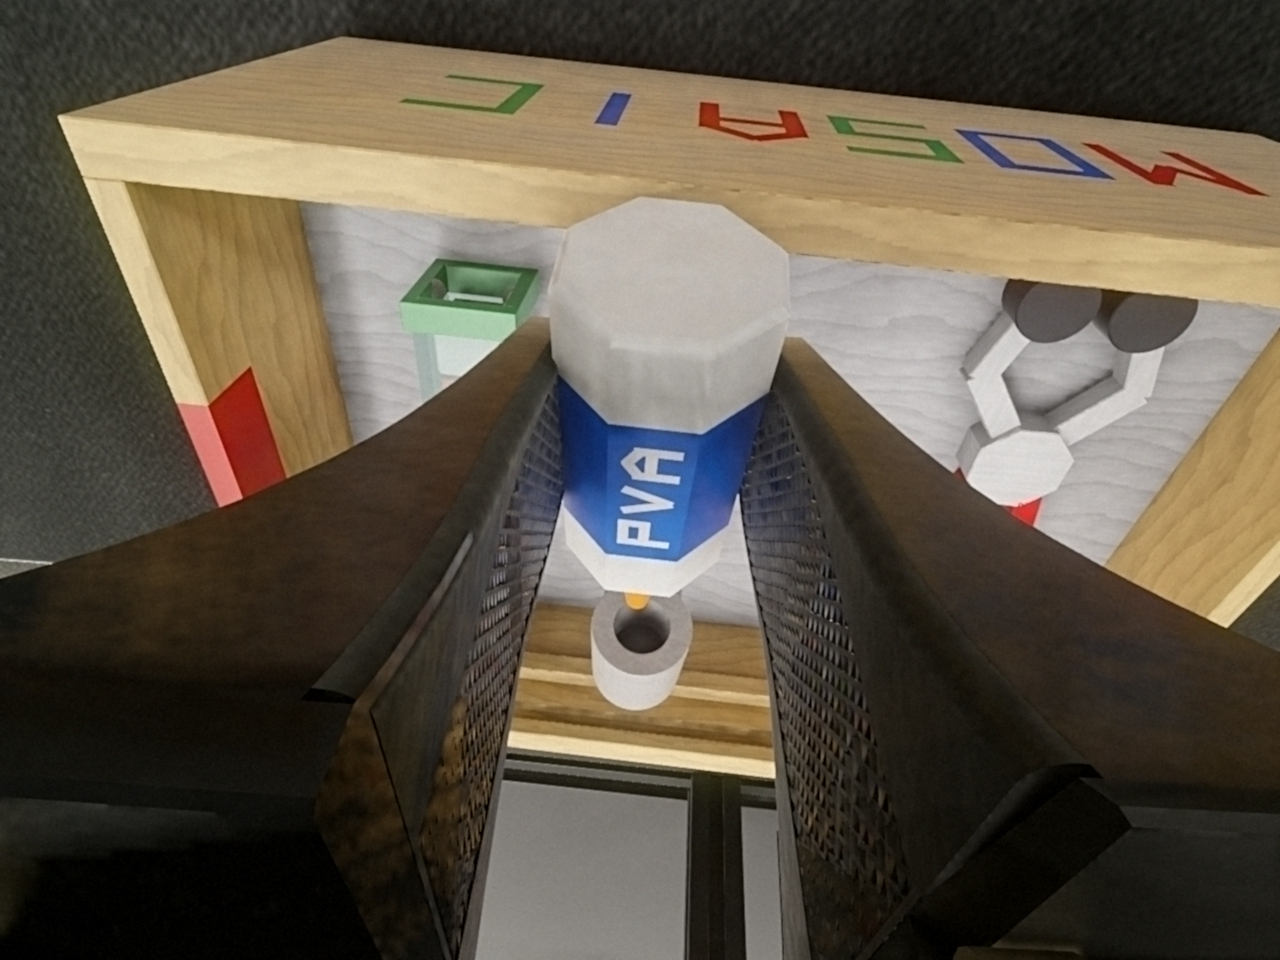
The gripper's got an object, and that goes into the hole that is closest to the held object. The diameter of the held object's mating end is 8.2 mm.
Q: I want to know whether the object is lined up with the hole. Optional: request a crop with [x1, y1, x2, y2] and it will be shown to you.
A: [510, 480, 720, 690]
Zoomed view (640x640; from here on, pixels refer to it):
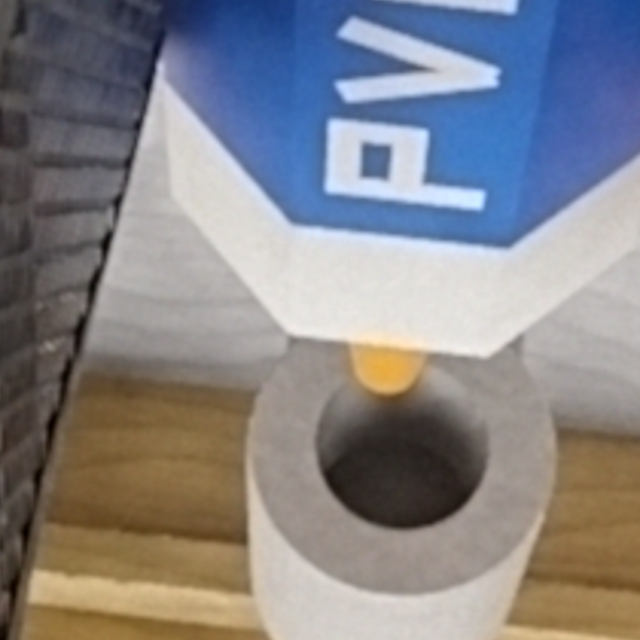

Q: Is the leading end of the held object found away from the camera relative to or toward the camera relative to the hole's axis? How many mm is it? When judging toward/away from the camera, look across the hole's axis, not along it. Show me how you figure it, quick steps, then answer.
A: Leading end at (387, 364), hole at (402, 444)
Gap along the axis ≈ 11.7 mm
Pushed straight in, it lands at (379, 426)
Its miss has a component of 14.4 px away from the camera
Scale that way ≈ 14.07 px/mm
Offset = 14.4 / 14.07 = 1.0 mm
Final answer: 1.0 mm away

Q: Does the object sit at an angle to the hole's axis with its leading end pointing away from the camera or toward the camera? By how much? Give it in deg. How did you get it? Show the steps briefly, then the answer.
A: If it were straight, the object would be seen about 21° from end-on
It's seen about 26° from end-on
Its back end leans 26 - 21 = 5° away from the camera, so its leading end points toward the camera
Final answer: 5 deg toward

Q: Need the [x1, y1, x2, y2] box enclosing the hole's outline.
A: [314, 361, 490, 531]

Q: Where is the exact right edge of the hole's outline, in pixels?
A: (489, 457)

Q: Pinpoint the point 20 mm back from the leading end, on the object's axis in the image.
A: (404, 207)

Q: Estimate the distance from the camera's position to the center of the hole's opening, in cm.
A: 14.4 cm

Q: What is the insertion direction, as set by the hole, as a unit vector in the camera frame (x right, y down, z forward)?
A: [-0.05, 0.52, 0.86]
